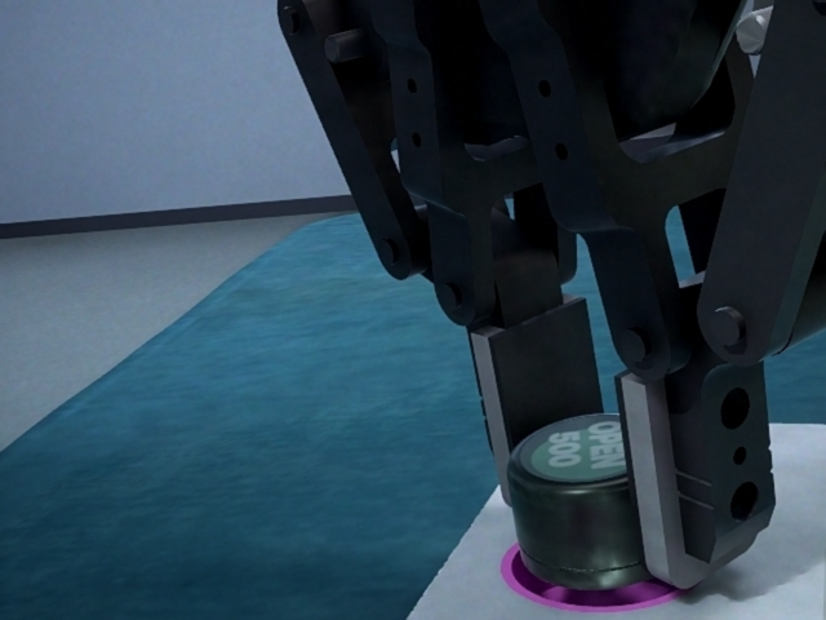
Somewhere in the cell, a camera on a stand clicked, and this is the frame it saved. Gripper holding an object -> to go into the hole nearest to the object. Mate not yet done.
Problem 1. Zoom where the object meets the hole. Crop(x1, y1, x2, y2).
crop(420, 270, 770, 620)
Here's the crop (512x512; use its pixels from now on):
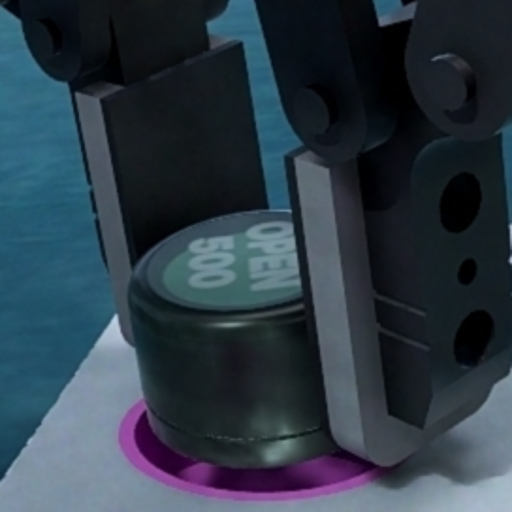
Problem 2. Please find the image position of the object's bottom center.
(269, 399)
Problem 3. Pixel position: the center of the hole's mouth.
(268, 427)
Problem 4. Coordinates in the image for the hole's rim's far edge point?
(264, 370)
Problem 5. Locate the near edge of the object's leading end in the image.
(275, 469)
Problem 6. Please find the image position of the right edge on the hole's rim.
(405, 422)
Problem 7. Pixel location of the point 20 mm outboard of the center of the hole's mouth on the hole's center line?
(257, 271)
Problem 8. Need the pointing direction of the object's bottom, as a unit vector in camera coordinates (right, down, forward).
[0.19, 0.93, 0.32]
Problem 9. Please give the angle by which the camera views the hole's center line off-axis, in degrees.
64°
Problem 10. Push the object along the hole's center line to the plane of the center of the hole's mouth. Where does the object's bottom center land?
(271, 427)
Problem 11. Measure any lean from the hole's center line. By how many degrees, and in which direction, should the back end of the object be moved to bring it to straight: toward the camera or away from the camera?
6°, away from the camera
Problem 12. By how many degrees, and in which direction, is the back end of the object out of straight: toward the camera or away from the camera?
6°, toward the camera
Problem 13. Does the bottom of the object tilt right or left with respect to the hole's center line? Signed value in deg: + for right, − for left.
5
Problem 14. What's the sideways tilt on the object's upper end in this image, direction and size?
Left, 5°
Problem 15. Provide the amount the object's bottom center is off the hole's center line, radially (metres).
0.0004 m
